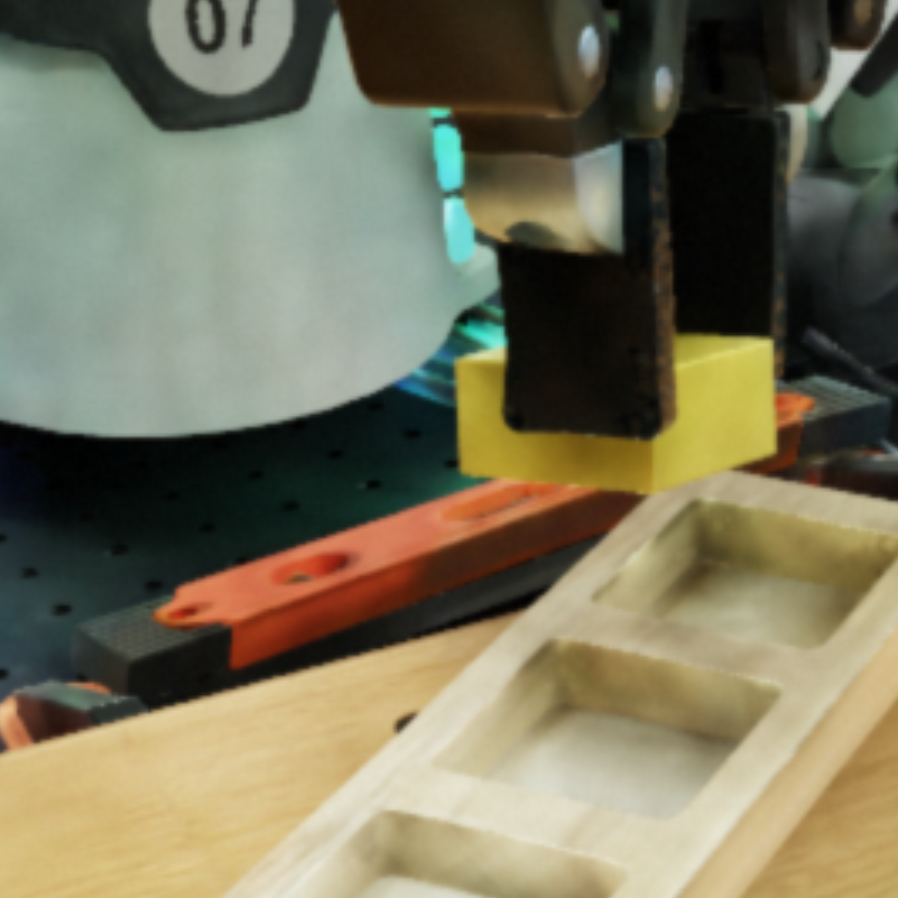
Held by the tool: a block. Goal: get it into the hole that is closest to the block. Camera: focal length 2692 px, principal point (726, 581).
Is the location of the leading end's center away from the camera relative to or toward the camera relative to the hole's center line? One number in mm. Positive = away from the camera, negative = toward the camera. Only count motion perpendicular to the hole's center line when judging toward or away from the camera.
+0.8

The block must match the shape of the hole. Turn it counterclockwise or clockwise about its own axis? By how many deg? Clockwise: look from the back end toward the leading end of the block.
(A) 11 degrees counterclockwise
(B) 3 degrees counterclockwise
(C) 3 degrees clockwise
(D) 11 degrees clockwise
A

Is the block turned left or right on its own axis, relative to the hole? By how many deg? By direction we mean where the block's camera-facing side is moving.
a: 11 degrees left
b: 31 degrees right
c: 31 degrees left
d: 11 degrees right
a

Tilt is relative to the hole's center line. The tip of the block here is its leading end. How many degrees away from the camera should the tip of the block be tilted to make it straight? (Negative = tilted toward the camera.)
14°
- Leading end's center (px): (619, 465)
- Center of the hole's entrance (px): (609, 724)
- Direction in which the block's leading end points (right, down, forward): [0.04, 0.97, 0.24]
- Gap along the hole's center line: 39.5 mm
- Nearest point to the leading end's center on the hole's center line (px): (597, 468)
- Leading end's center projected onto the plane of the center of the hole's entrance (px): (630, 721)
